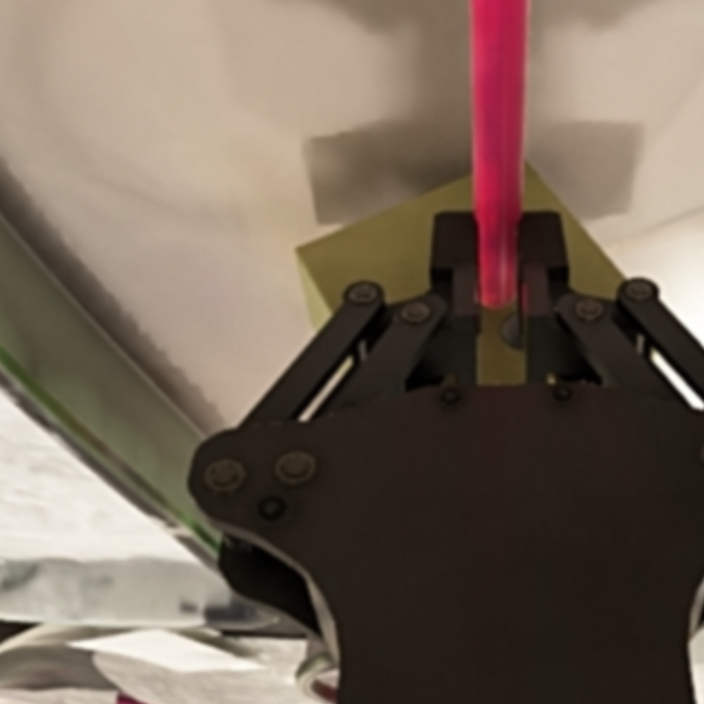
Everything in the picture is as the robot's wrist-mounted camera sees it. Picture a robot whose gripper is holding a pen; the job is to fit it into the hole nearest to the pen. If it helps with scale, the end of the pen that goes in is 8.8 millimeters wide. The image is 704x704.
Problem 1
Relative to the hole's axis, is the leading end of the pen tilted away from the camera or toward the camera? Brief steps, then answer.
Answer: If it were straight, the pen would be seen about 36° from end-on
It's seen about 32° from end-on
Its back end leans 36 - 32 = 4° toward the camera, so its leading end points away from the camera
So: away

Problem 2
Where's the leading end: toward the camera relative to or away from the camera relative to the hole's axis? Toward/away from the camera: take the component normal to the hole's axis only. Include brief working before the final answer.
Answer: Leading end at [496, 295], hole at [525, 330]
Gap along the axis ≈ 8.3 mm
Pushed straight in, it lands at [496, 317]
Its miss has a component of 12.1 px away from the camera
Scale that way ≈ 3.79 px/mm
Offset = 12.1 / 3.79 = 3.2 mm
So: away

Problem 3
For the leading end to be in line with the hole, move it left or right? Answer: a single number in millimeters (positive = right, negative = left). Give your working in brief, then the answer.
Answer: Leading end at [496, 295], hole at [525, 330]
Gap along the axis ≈ 8.3 mm
Pushed straight in, it lands at [496, 317]
Its miss has a component of 29.8 px left
Scale that way ≈ 4.65 px/mm
Offset = 29.8 / 4.65 = 6.4 mm
So: 6.4
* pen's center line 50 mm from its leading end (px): [498, 142]
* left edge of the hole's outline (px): [502, 329]
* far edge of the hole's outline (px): [526, 311]
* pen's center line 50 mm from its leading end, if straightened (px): [498, 128]
